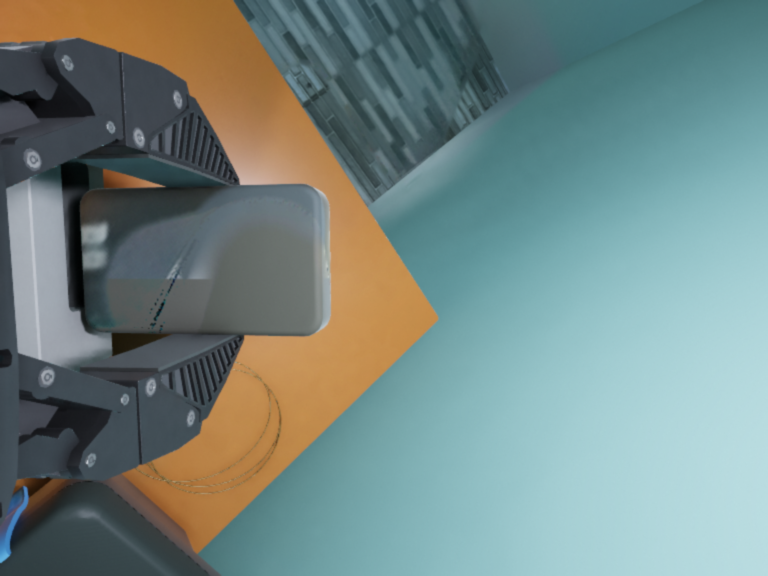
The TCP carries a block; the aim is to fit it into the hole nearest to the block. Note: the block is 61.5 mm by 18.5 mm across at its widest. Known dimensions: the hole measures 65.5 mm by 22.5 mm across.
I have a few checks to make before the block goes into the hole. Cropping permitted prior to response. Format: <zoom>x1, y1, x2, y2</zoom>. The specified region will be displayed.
<zoom>0, 150, 420, 570</zoom>
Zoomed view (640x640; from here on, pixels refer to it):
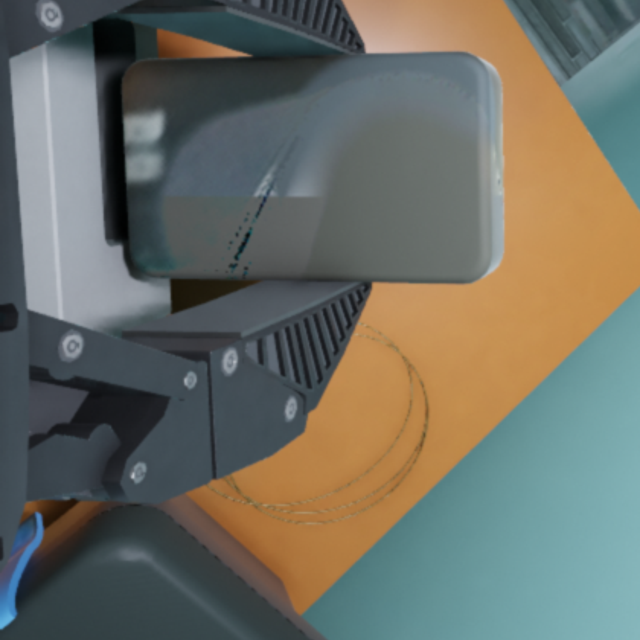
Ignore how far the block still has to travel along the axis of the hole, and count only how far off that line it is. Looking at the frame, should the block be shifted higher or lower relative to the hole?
Higher
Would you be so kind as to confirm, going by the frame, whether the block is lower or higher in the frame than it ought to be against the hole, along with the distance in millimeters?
Lower, 11.5 mm
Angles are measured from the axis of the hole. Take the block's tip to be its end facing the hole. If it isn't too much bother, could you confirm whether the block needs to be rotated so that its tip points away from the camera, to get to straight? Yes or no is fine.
No
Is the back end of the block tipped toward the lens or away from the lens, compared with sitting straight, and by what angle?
Toward the lens, 16°
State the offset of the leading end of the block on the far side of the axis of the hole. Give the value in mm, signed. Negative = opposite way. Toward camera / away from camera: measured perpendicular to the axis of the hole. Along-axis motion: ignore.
1.3
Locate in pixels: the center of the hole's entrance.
(120, 129)
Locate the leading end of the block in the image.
(145, 169)
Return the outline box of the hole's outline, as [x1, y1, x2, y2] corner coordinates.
[91, 4, 145, 248]
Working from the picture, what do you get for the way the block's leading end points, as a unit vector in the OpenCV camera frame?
[-0.99, -0.01, 0.13]
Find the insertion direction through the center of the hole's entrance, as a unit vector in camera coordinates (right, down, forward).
[-0.99, 0.02, -0.14]
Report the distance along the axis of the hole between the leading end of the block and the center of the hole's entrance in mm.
5.4 mm
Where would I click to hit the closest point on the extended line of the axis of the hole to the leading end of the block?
(140, 129)
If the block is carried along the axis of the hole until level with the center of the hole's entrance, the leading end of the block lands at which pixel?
(125, 169)
